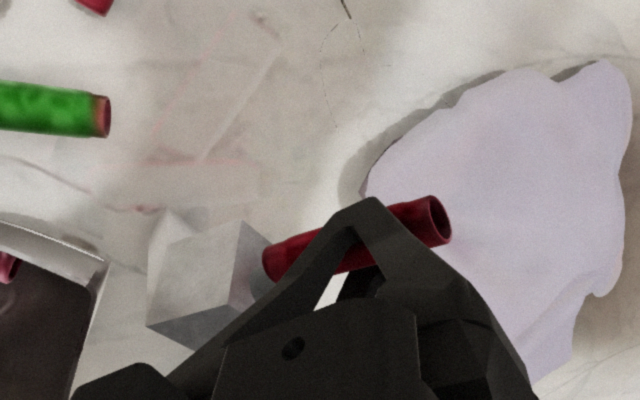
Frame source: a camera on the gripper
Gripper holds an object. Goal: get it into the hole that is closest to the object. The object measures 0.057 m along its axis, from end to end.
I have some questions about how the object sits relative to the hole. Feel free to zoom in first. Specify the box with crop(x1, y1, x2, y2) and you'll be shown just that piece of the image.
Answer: crop(230, 110, 520, 400)
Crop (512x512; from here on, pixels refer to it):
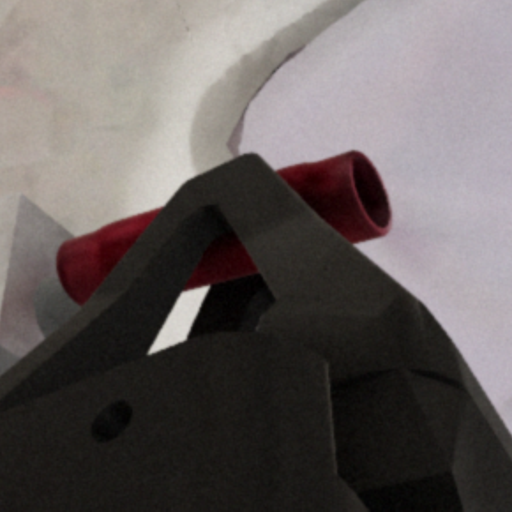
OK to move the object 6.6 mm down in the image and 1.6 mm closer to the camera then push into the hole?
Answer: No. Tilt the object's rear end 6° farther from the camera, pivoting on its leading end. Then make that move, and push it straight in.
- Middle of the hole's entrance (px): (63, 317)
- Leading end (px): (82, 274)
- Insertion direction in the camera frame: [-0.85, 0.30, 0.44]
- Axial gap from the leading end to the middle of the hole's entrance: 5.4 mm
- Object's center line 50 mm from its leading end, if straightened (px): (337, 197)
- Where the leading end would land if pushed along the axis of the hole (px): (58, 281)
